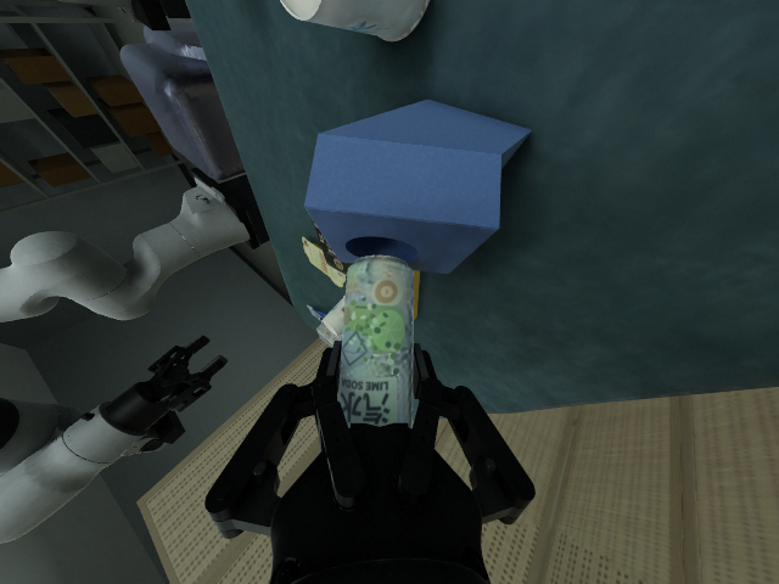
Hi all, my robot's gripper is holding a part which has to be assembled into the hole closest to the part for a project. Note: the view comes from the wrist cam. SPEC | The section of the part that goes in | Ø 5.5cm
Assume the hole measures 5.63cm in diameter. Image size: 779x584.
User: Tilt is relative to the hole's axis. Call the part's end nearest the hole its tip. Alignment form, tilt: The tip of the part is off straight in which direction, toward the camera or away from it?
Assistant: The tip is off straight by 2.2° away from the camera.
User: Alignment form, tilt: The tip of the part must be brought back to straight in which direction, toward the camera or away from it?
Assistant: The tip must be brought back 2.2° toward the camera.
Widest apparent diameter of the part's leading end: 53 px
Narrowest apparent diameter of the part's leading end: 17 px
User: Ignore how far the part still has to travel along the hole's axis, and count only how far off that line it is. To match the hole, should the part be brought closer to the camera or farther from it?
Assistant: Closer
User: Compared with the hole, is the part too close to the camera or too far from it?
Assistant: Too far
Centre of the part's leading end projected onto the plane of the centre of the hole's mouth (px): (381, 259)
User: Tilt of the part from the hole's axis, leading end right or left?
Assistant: Left
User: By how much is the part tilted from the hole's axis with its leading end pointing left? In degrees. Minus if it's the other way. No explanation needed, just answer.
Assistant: 4.4
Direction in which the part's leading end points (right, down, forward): [0.03, -0.98, 0.21]
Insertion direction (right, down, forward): [0.11, -0.98, 0.17]
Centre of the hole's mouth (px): (382, 252)
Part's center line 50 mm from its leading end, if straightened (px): (373, 323)
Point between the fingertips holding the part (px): (376, 353)
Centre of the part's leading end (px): (381, 263)
